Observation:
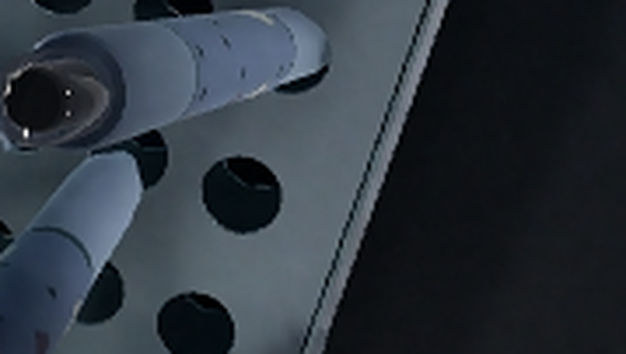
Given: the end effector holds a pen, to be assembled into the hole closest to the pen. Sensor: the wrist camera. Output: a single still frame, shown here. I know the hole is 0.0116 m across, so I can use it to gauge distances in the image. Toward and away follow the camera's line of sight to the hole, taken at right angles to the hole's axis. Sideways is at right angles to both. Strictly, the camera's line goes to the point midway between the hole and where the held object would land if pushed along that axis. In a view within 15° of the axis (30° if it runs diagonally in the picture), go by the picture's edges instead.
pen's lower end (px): [126, 160]
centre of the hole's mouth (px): [128, 154]
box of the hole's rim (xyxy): [89, 116, 168, 192]
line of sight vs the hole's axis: 21 deg
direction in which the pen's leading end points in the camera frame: [0.27, -0.17, 0.95]
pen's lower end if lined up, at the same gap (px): [124, 161]
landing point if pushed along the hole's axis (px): [130, 153]
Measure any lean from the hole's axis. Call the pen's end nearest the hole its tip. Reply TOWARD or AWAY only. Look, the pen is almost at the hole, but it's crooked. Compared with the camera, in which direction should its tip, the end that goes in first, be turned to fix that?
TOWARD
